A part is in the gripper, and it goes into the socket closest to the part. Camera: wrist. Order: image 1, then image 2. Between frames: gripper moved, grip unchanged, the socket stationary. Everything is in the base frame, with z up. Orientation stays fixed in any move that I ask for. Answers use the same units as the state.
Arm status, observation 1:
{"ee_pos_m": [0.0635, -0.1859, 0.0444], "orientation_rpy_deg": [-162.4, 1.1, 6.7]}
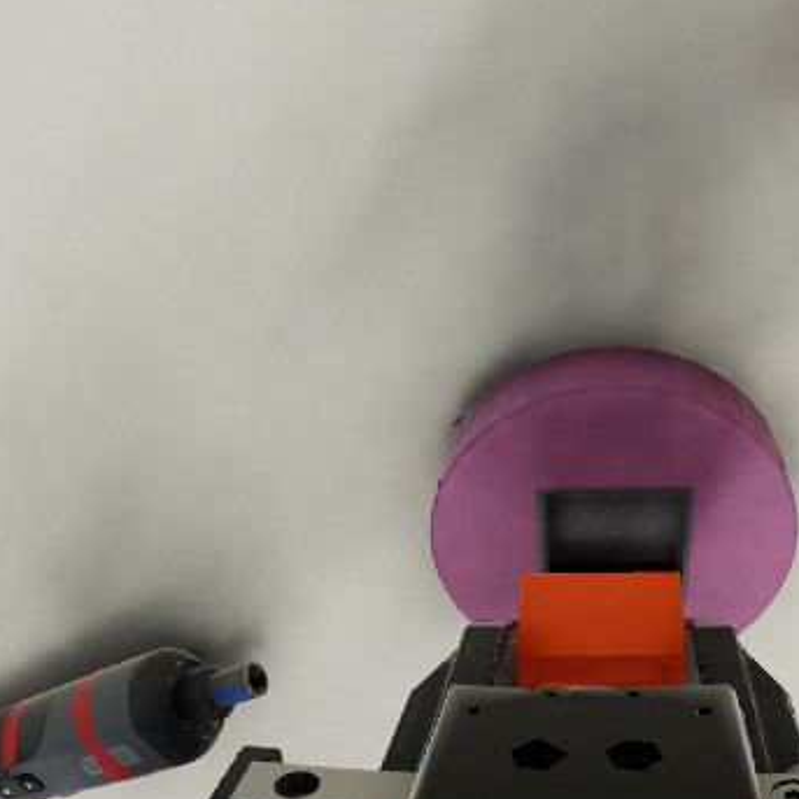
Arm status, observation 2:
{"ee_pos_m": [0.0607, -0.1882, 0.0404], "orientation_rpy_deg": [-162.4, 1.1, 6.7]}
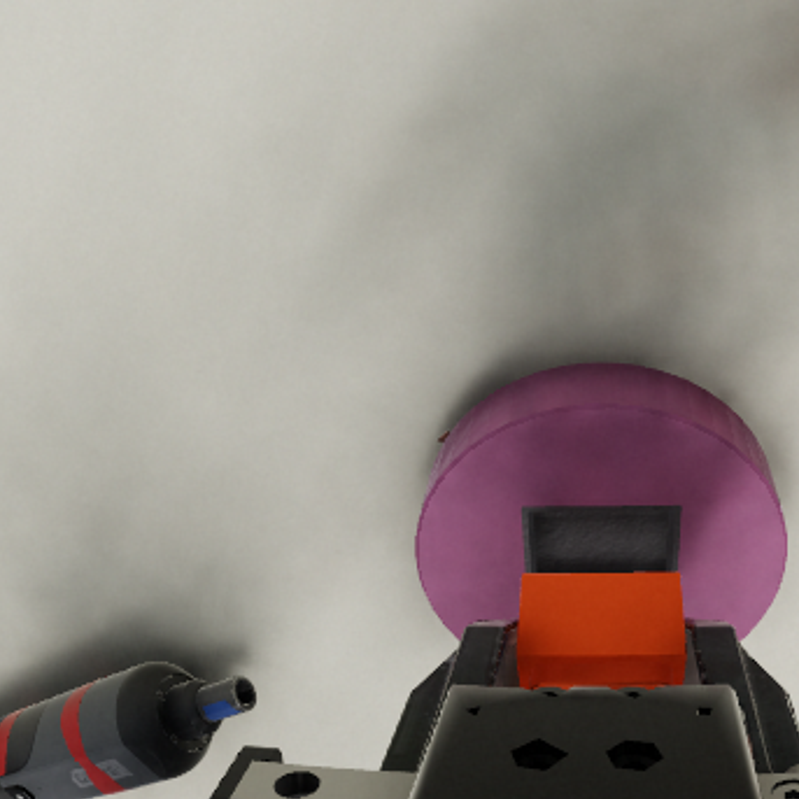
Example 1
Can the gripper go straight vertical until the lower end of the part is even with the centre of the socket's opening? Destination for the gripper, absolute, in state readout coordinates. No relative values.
[0.0607, -0.1882, 0.0203]

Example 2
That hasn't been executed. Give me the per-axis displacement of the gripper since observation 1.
[-0.0028, -0.0023, -0.0040]

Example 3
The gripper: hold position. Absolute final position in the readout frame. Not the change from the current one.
[0.0607, -0.1882, 0.0404]
